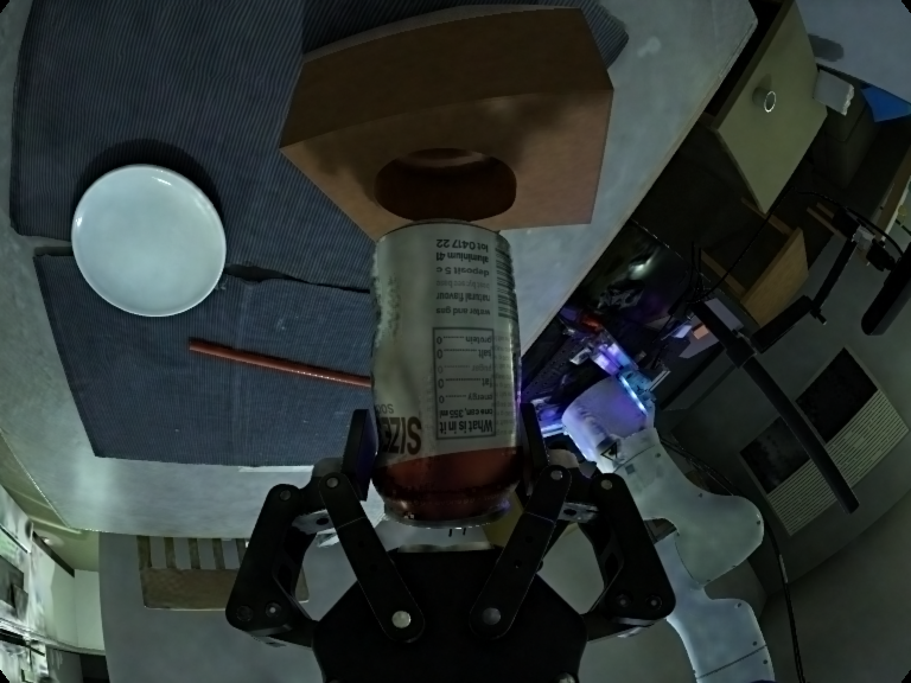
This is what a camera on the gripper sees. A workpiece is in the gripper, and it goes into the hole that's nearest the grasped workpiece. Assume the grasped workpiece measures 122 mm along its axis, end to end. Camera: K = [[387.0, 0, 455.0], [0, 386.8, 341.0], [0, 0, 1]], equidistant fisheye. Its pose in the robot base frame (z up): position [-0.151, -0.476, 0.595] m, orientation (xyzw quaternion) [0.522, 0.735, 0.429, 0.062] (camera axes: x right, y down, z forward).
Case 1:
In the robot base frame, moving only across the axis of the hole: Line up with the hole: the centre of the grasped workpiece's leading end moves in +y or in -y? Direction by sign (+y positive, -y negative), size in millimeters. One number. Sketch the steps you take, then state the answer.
Move right ≈ 1.4 mm, along [-0.45, 0.83, 0.34]
Move away from the camera ≈ -7.3 mm, along [0.66, 0.56, -0.50]
y: 1.4 × 0.83 + -7.3 × 0.56 = -2.9 mm
Answer: -2.9

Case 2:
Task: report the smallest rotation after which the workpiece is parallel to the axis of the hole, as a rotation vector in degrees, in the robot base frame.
[1, -1, 0]

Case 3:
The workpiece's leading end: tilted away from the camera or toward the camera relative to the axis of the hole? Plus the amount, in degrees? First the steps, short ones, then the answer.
If it were straight, the workpiece would be seen about 65° from end-on
It's seen about 66° from end-on
Its back end leans 66 - 65 = 1° away from the camera, so its leading end points toward the camera
Answer: 1° toward

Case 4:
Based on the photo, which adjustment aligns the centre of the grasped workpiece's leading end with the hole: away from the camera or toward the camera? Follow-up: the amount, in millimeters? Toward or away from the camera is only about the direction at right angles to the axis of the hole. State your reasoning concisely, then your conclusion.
Leading end at [445, 242], hole at [447, 192]
Gap along the axis ≈ 23.4 mm
Pushed straight in, it lands at [444, 200]
Its miss has a component of 7.7 px away from the camera
Scale that way ≈ 1.06 px/mm
Offset = 7.7 / 1.06 = 7.3 mm
Answer: 7.3 mm toward

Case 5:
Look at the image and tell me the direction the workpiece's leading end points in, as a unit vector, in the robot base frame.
[-0.61, -0.01, -0.79]

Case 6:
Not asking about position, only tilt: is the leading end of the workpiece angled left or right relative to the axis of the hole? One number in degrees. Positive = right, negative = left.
0
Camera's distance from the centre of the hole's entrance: 18.9 cm
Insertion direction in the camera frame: [-0.02, -0.98, 0.18]
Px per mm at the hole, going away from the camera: 1.1
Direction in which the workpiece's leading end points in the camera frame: [-0.02, -0.99, 0.15]
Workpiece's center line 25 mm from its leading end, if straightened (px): [445, 292]
